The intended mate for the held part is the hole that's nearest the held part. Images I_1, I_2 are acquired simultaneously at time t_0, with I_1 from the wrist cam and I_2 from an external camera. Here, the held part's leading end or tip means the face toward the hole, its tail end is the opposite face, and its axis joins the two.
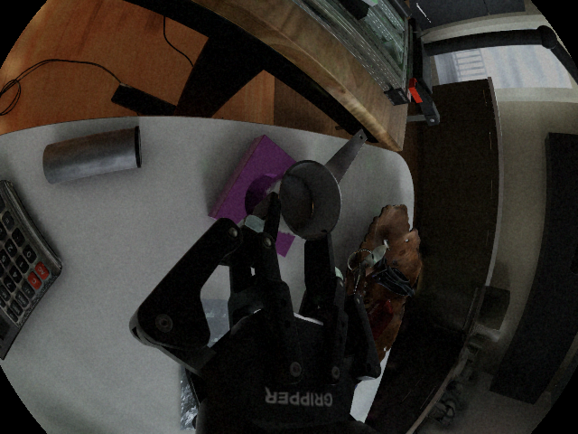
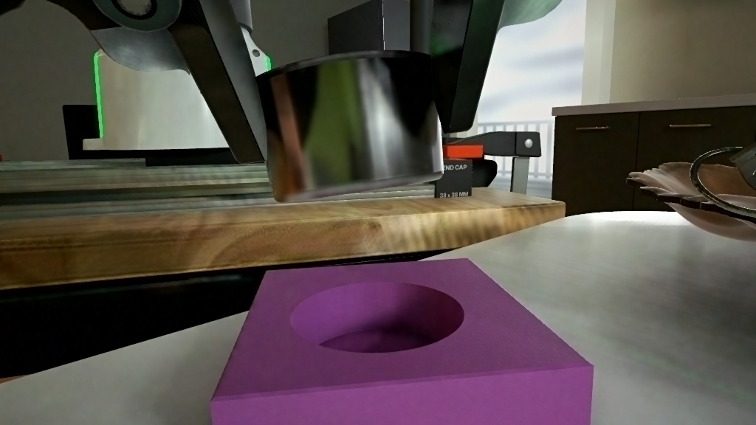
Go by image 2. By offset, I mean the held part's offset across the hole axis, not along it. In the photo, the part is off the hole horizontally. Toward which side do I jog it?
The right side

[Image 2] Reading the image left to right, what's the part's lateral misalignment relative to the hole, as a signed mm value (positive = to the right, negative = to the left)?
-4.0 mm

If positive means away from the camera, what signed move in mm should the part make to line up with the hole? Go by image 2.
+2.4 mm

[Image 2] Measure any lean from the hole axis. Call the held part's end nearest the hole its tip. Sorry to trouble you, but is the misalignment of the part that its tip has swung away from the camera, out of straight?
No

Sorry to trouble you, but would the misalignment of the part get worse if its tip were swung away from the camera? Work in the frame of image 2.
No

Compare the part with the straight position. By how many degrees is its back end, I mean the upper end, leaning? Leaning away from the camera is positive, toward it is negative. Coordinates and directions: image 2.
+6.4°

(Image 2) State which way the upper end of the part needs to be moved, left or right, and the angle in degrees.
Right, 6.5 degrees

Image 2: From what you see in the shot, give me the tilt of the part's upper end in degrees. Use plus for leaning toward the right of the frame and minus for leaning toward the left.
-6.5°
